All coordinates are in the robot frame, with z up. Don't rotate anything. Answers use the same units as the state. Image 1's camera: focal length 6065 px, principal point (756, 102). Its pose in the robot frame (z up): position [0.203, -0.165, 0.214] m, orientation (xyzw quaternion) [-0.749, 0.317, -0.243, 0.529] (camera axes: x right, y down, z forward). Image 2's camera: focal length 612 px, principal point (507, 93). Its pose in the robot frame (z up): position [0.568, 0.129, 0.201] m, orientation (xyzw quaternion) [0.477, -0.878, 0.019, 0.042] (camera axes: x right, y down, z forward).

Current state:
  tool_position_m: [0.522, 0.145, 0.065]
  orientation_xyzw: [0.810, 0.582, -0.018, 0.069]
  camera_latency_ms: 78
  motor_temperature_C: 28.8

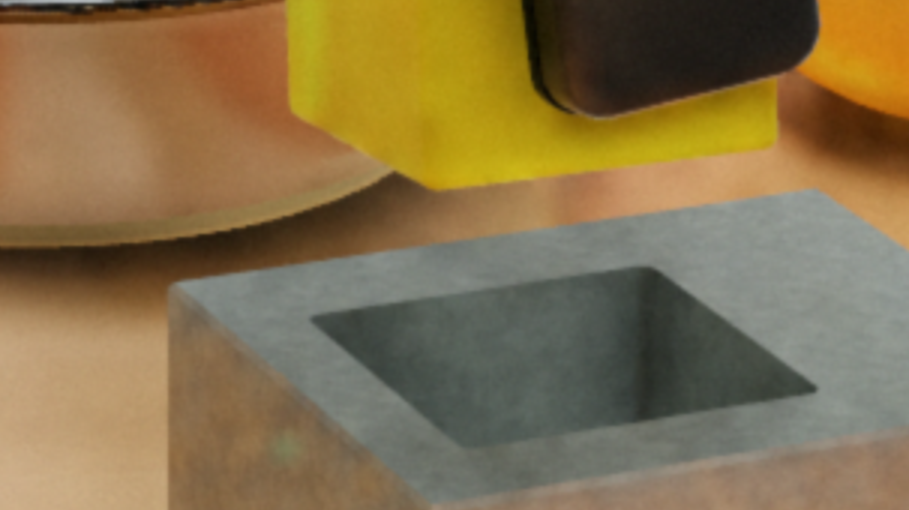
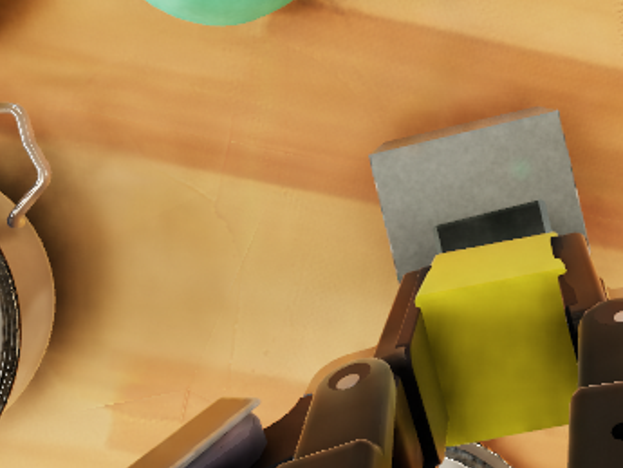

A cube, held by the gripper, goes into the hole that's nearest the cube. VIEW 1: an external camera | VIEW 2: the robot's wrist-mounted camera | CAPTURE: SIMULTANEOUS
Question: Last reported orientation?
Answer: [0.810, 0.582, -0.018, 0.069]
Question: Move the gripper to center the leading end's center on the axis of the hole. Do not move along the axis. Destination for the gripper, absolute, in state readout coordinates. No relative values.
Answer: [0.524, 0.144, 0.065]
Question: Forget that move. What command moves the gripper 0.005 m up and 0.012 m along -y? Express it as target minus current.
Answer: [0.000, -0.012, 0.005]
